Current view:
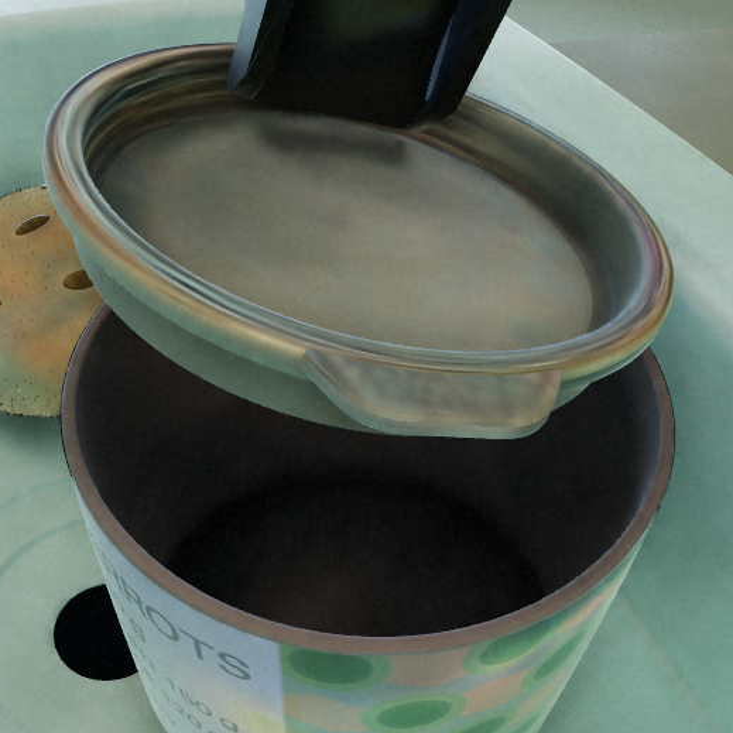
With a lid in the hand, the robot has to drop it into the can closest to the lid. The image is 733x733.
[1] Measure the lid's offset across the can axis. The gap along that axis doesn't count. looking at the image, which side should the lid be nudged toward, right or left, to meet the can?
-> right
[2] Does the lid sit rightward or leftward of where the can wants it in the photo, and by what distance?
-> Leftward, 2.9 mm
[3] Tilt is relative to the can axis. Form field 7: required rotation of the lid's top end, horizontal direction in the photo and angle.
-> Left, 11°
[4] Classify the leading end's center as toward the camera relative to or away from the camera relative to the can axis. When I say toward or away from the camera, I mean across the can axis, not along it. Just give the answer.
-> Away
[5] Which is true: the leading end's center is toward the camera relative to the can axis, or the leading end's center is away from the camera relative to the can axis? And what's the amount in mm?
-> Away, 11.1 mm
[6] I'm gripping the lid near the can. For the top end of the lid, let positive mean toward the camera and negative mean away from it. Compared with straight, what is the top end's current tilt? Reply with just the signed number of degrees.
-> -5
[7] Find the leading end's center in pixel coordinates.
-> (351, 238)
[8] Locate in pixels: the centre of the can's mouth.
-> (371, 373)
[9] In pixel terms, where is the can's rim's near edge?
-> (359, 636)
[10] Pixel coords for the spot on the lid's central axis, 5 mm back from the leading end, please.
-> (363, 197)
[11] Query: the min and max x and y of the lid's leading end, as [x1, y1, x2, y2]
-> [72, 116, 611, 439]
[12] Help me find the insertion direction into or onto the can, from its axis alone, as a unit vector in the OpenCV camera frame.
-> [-0.06, 0.87, 0.50]
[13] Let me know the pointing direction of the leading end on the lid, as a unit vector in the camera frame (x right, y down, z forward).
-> [-0.25, 0.88, 0.41]
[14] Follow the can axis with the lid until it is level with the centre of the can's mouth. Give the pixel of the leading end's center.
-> (348, 302)
